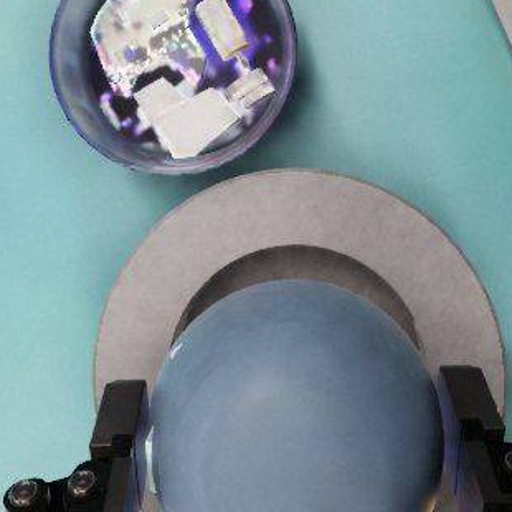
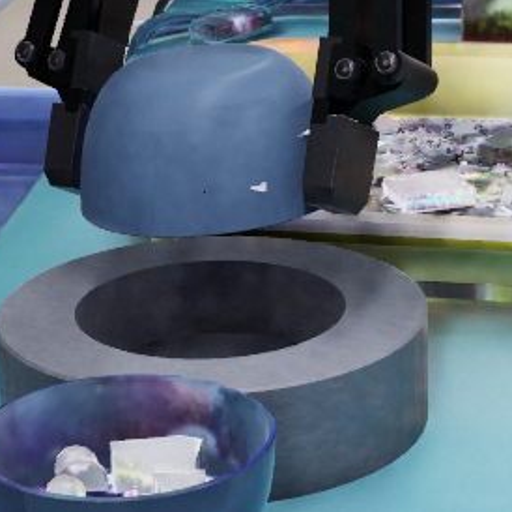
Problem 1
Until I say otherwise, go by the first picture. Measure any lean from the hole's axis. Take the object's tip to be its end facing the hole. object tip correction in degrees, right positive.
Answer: 4
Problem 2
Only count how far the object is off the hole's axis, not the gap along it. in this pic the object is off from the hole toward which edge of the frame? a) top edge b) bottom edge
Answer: b
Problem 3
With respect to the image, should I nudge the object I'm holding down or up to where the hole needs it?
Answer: up
